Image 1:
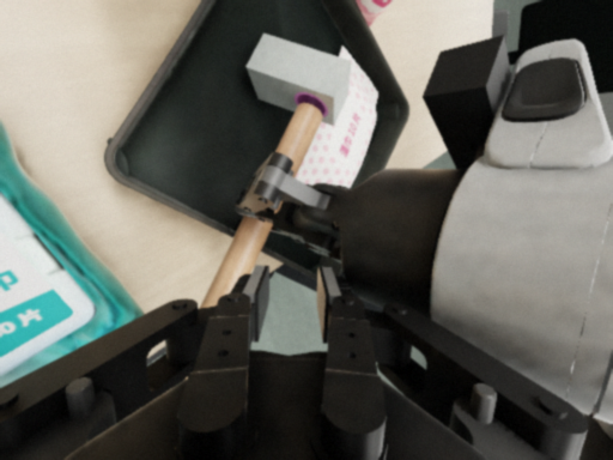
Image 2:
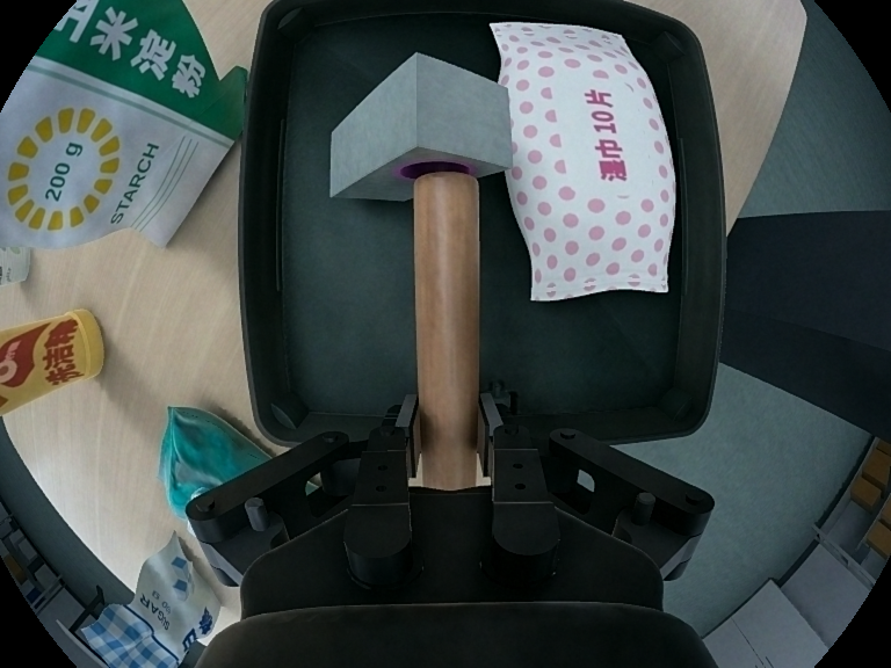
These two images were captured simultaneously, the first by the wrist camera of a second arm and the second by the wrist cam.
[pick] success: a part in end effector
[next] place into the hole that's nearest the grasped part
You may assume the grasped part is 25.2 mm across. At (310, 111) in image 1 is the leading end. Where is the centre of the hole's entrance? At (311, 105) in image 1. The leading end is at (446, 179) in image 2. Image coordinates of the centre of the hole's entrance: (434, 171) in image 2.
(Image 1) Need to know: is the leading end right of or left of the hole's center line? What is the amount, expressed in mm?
right, 1.8 mm

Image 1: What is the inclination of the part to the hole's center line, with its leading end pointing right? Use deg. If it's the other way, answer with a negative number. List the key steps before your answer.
Leading end at (310, 111)
50 mm back along its center line: (288, 158)
If it were straight, that would be at (287, 159)
The difference has a component of 0.2 px right
At about 1.15 px/mm, that's 0.2 / 1.15 = 0.2 mm
Its back end leans asin(0.2 / 50) = 0° that way
Answer: 0

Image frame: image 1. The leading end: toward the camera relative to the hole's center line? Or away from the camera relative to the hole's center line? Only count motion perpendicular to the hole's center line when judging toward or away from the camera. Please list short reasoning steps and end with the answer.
Image 1: leading end at (310, 111), hole at (311, 105)
Image 2: leading end at (446, 179), hole at (434, 171)
Let g be the gap along the axis, d the offset away from image 1's camera, and s the offset to the right in image 1
s ≈ 1.8 mm
In image 1 it looks 4.5 mm out along the axis: 0.87 g + 0.49 d = 4.5
In image 2 it looks 4.3 mm across the axis (right is positive): 0.58 d + 0.81 s = 4.3
Solving: g = 2.4 mm, d = 4.9 mm
Answer: away

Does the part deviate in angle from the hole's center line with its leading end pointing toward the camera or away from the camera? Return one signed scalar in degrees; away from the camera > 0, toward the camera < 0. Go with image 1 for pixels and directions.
1

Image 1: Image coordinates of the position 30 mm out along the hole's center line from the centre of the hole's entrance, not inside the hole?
(297, 134)

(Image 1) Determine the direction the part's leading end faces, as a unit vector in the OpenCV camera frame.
[0.40, -0.90, 0.17]

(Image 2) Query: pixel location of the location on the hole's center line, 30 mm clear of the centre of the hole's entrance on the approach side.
(436, 247)

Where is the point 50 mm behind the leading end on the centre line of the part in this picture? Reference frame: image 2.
(447, 304)

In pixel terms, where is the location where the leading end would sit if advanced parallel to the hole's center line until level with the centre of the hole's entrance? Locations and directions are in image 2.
(445, 173)

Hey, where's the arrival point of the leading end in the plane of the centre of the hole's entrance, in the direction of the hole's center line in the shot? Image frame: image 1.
(311, 109)

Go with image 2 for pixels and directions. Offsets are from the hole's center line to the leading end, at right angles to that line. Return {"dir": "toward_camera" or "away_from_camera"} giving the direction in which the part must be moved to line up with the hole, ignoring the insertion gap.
{"dir": "toward_camera"}

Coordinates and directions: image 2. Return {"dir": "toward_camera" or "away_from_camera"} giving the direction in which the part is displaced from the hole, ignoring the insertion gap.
{"dir": "away_from_camera"}
